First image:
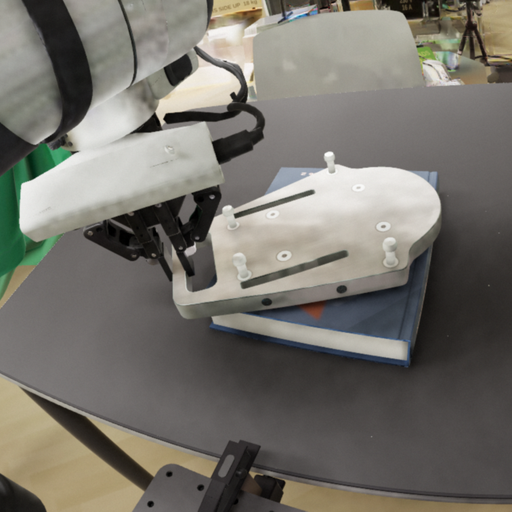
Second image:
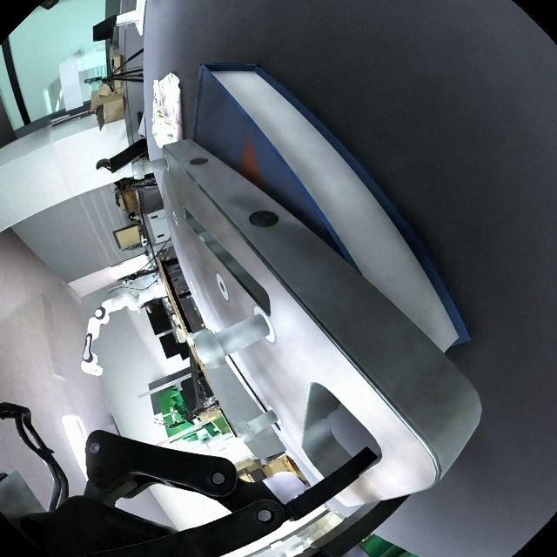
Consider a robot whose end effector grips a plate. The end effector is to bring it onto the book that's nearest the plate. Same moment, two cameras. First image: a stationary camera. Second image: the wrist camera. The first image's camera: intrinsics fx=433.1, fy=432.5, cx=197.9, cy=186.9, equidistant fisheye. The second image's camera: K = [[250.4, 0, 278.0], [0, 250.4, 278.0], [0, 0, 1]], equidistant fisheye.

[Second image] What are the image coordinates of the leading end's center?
[240, 288]
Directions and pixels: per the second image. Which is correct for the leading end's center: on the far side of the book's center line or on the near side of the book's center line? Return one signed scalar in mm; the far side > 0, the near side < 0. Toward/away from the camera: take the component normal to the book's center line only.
-21.8
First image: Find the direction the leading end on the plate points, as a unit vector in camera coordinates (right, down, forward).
[0.31, 0.81, 0.49]
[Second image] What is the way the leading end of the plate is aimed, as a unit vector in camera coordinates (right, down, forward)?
[0.83, -0.35, 0.42]
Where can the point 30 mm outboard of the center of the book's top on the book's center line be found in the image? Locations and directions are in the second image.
[200, 305]
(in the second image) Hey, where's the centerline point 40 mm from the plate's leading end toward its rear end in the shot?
[184, 312]
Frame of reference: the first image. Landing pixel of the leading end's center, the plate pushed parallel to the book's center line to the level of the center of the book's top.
[310, 244]
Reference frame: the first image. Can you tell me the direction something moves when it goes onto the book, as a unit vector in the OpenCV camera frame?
[0.31, 0.81, 0.50]
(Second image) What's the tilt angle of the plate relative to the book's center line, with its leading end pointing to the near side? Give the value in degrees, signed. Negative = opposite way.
1
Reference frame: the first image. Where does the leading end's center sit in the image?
[310, 242]
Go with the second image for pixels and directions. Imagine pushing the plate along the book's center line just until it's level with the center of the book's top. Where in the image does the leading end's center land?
[245, 286]
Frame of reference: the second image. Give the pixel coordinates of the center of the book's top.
[237, 290]
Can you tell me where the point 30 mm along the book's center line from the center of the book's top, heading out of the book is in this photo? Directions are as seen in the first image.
[317, 209]
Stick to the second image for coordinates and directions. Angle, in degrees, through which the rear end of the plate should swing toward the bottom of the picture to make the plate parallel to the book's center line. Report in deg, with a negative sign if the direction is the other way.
0
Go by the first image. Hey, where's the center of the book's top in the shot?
[321, 231]
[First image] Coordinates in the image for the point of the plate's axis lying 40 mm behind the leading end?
[303, 211]
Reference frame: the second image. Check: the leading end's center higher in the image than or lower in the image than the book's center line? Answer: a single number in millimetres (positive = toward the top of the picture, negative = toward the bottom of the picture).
0.4
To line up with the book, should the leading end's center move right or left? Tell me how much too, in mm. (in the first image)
right, 14.1 mm
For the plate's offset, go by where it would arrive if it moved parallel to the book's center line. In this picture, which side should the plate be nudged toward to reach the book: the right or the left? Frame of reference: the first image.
It should be nudged toward the right.
